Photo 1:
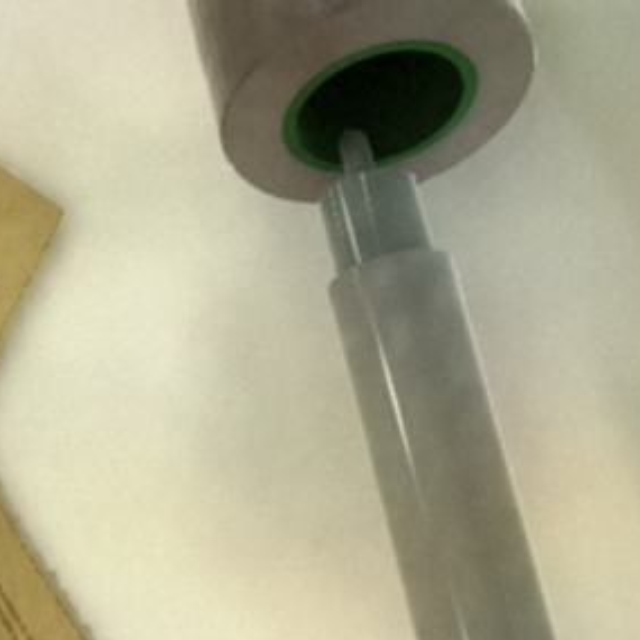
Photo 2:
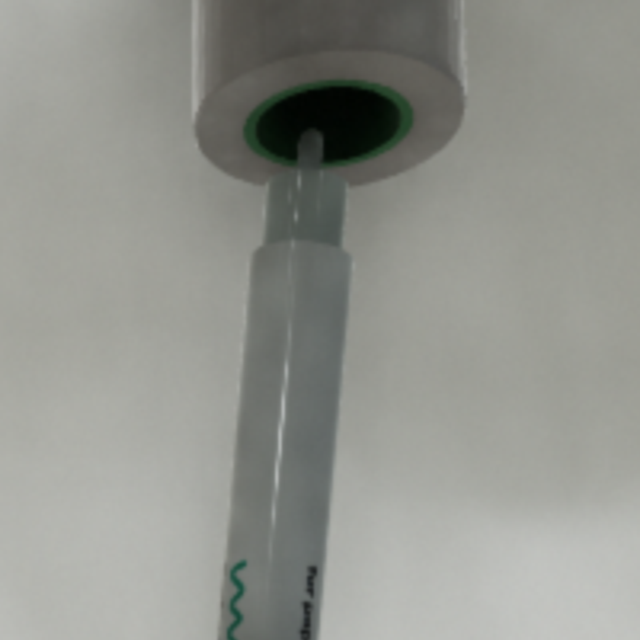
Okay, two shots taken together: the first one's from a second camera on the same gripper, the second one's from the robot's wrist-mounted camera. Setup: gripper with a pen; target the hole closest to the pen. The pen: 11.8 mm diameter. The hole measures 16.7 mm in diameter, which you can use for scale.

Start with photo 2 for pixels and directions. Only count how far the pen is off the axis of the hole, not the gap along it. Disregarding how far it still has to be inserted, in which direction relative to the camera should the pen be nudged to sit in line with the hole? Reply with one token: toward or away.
away

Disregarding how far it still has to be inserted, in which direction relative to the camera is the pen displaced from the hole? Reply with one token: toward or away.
toward

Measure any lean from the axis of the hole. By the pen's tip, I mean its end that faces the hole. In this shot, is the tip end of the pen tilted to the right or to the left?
It's tilted to the right.

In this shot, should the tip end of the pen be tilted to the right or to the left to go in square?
It should be tilted to the left.

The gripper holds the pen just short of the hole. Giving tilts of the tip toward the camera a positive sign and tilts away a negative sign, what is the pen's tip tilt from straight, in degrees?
+4°

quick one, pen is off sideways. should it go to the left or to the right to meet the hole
to the right
